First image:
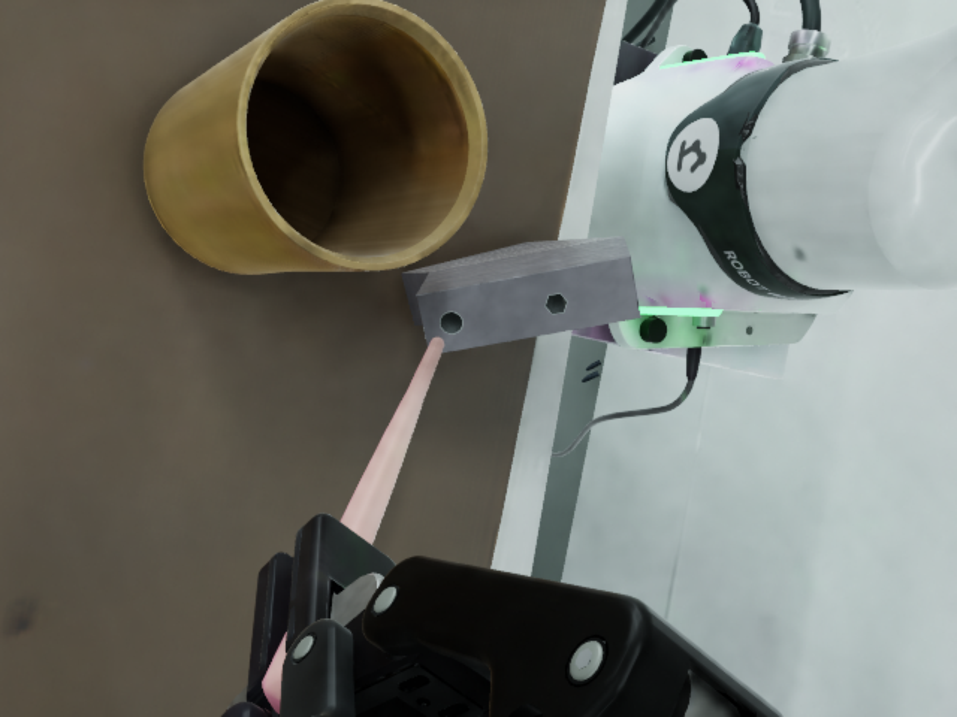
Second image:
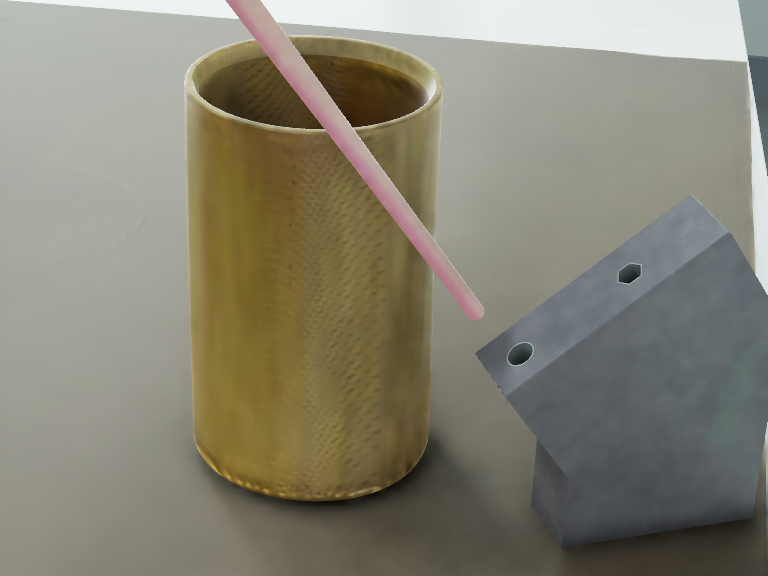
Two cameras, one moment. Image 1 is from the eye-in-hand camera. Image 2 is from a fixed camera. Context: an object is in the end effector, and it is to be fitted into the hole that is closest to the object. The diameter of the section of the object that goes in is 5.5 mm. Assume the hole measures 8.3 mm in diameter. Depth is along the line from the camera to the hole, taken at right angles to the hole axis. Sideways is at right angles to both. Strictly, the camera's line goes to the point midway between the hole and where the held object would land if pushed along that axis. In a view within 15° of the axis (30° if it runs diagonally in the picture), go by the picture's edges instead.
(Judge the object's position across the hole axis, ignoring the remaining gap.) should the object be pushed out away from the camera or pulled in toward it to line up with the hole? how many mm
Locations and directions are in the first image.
pulled in toward the camera, 2.6 mm
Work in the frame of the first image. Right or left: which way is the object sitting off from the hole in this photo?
left
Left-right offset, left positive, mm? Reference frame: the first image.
1.9 mm
